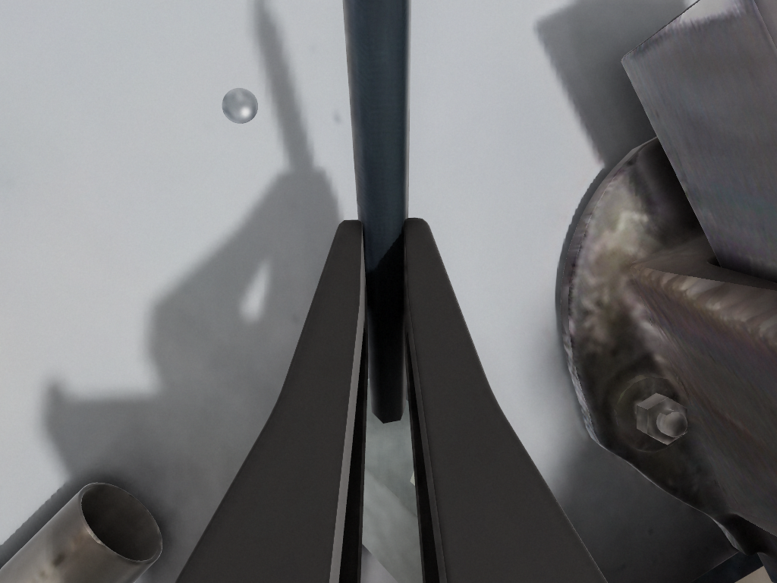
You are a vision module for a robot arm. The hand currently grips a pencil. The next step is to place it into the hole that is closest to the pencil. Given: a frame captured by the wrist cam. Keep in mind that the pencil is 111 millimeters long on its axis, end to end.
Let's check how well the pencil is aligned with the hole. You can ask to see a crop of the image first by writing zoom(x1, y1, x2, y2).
zoom(260, 260, 510, 510)
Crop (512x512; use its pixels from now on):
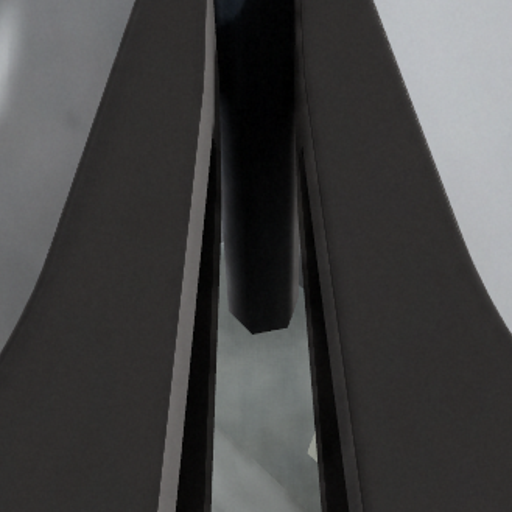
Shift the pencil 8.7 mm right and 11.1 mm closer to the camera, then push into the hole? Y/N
No. Tilt the pencil's tail end 13° farther from the camera, pivoting on its leading end. Then make that move, and guide it straight in.
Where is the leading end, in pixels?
[263, 305]
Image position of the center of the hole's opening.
[348, 444]
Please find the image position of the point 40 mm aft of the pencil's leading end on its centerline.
[256, 49]
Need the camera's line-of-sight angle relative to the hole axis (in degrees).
37°
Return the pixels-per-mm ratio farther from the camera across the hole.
8.2
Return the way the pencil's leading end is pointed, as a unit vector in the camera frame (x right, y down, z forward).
[0.02, 0.67, 0.74]
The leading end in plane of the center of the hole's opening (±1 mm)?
No
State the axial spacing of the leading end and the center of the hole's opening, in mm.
8.8 mm
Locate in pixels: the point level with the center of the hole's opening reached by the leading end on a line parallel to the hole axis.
[265, 361]
